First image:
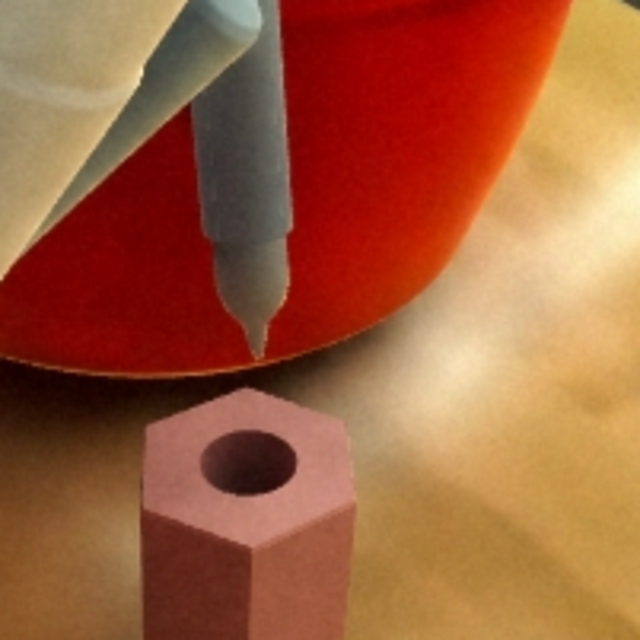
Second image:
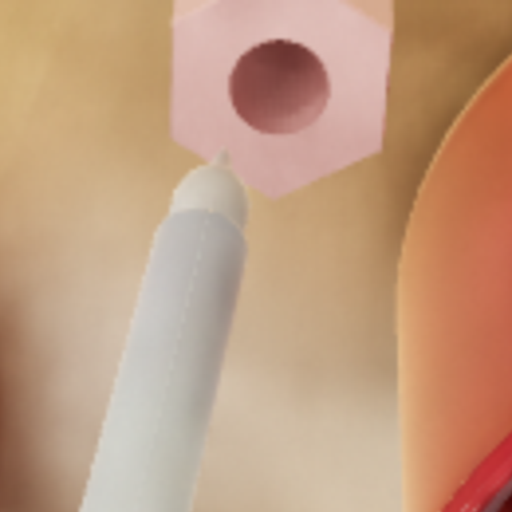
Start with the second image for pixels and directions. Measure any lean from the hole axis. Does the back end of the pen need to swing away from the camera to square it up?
No
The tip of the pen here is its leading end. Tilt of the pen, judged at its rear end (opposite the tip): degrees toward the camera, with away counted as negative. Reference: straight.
-9.6°
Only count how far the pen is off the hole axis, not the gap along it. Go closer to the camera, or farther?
Closer.
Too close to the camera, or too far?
Too far.
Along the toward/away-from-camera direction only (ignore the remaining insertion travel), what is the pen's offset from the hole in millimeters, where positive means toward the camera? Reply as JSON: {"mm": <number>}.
{"mm": -2}
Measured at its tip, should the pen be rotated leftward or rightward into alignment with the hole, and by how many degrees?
Leftward, 5.7°
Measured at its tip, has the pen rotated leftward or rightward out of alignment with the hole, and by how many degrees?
Rightward, 5.7°
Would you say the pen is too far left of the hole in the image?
Yes
